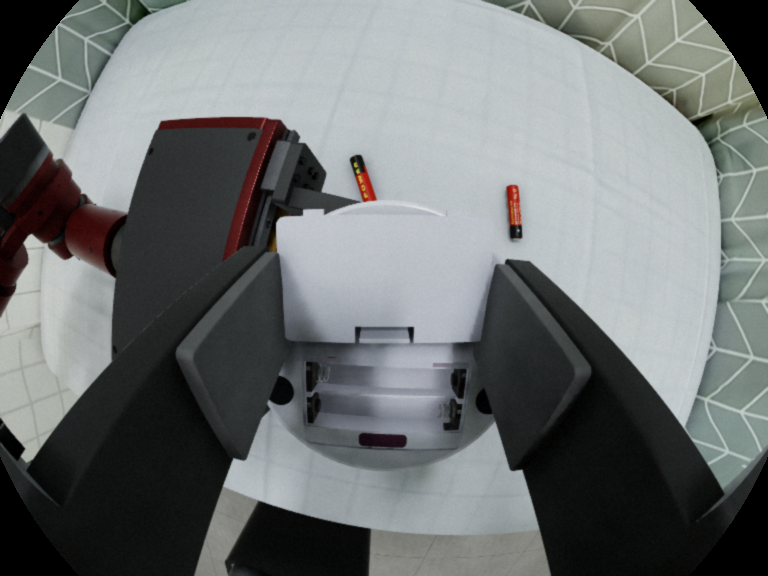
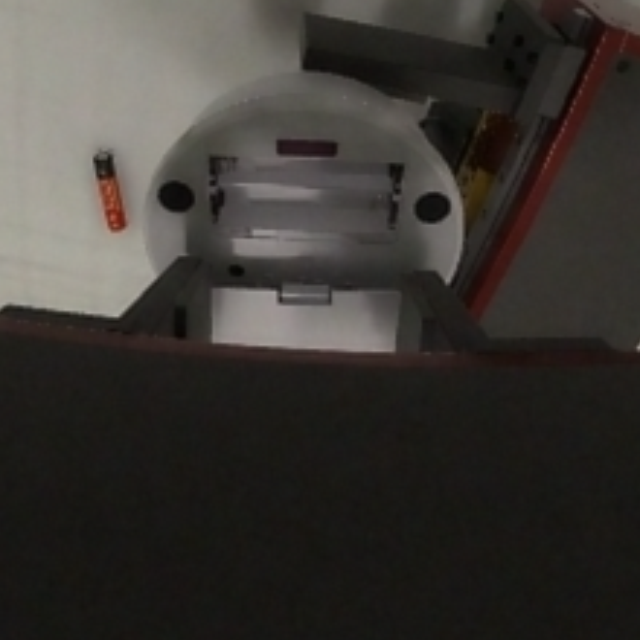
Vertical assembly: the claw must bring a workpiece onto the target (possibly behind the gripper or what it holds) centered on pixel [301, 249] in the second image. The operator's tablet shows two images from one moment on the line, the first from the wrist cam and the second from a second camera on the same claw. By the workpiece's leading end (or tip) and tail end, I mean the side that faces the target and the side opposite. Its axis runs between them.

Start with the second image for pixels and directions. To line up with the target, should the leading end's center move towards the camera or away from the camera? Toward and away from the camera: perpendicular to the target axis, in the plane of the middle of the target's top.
towards
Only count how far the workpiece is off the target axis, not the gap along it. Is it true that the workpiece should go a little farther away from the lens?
No
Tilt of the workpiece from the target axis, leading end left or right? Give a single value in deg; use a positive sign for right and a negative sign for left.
1
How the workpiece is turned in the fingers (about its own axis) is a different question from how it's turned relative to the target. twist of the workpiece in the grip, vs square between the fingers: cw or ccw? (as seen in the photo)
ccw
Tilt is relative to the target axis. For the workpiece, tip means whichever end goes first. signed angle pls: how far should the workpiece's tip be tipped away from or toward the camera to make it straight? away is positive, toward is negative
-12°
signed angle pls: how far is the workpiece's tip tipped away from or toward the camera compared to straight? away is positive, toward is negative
+12°
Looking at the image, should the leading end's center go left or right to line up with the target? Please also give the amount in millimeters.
left, 1.5 mm
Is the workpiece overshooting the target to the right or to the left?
right
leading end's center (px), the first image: (384, 321)
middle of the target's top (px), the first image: (388, 351)
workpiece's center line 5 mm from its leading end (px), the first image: (384, 328)
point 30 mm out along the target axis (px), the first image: (390, 391)
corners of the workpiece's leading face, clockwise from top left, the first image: (361, 316), (407, 316), (407, 325), (361, 325)
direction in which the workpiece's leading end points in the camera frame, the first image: [-0.01, -0.25, 0.97]
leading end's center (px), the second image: (305, 287)
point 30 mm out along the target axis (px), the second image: (297, 331)
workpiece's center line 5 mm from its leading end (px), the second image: (305, 296)
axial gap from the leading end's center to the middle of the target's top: 4.8 mm
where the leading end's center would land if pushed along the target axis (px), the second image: (306, 275)
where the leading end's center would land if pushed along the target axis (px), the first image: (384, 318)
